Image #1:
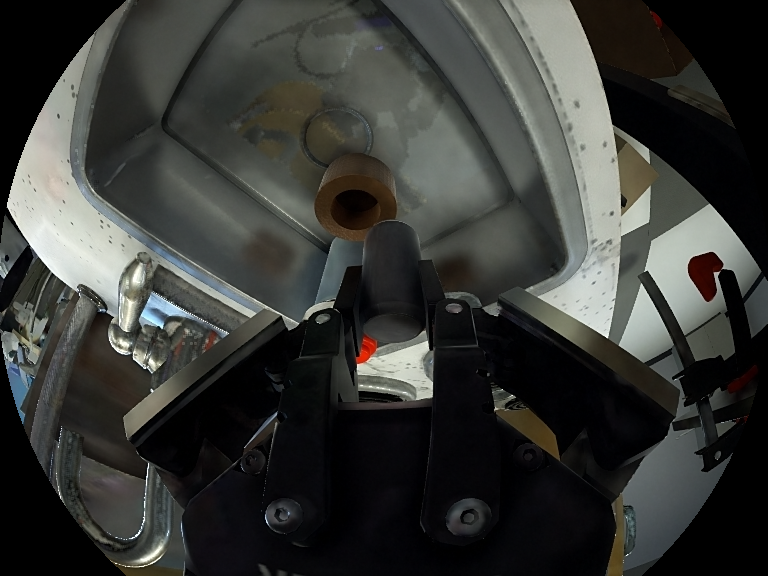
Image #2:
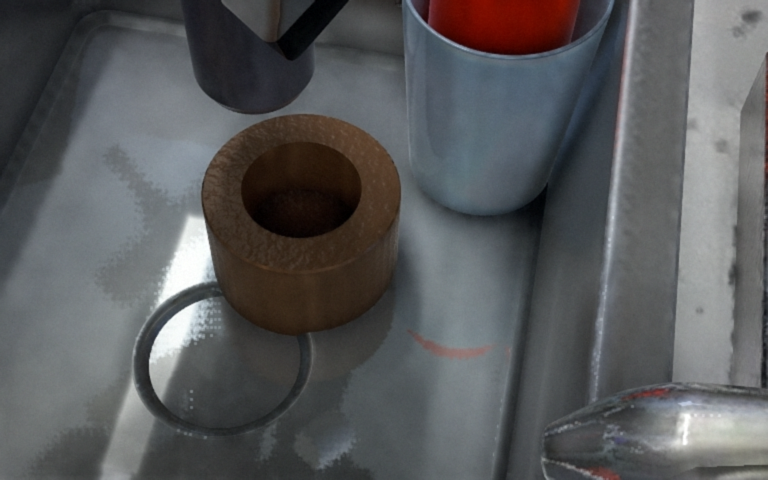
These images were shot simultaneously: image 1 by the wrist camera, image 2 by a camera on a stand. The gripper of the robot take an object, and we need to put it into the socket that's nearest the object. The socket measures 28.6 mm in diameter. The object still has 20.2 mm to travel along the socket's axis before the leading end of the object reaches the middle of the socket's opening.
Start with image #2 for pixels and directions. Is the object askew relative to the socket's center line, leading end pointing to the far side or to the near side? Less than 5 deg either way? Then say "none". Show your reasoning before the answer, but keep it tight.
Leading end at [255, 74]
10 mm back along its center line: [252, 44]
If it were straight, that would be at [252, 43]
The difference has a component of 0.9 px to the near side
At about 3.24 px/mm, that's 0.9 / 3.24 = 0.3 mm
Its back end leans asin(0.3 / 10) = 2° that way, so its leading end points to the far side
Answer: none
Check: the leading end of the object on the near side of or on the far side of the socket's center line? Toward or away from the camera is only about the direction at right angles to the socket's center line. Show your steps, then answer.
Image #2: leading end at [255, 74], socket at [301, 188]
Image #1: leading end at [391, 237], socket at [355, 210]
Let g be the gap along the axis, d the offset away from image #2's camera, and s the offset to the right in image #2
s ≈ -8.4 mm
In image #2 it looks 26.8 mm out along the axis: 0.6 g + 0.8 d + 0.02 s = 26.8
In image #1 it looks 20.3 mm across the axis (right is positive): 0.92 d - 0.39 s = 20.3
Solving: g = 20.3 mm, d = 18.5 mm
Answer: Far side
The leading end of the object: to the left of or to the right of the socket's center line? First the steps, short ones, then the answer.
Leading end at [255, 74], socket at [301, 188]
Gap along the axis ≈ 20.2 mm
Pushed straight in, it lands at [261, 131]
Its miss has a component of 34.9 px left
Scale that way ≈ 4.16 px/mm
Offset = 34.9 / 4.16 = 8.4 mm
Answer: Left
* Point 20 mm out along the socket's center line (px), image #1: [352, 233]
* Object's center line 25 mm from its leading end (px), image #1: [392, 273]
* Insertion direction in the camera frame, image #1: [-0.01, -0.78, 0.62]
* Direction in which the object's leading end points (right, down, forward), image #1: [0.01, -0.77, 0.64]
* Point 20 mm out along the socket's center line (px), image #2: [298, 134]
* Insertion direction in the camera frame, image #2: [-0.02, 0.57, 0.82]
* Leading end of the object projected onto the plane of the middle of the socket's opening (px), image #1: [390, 215]
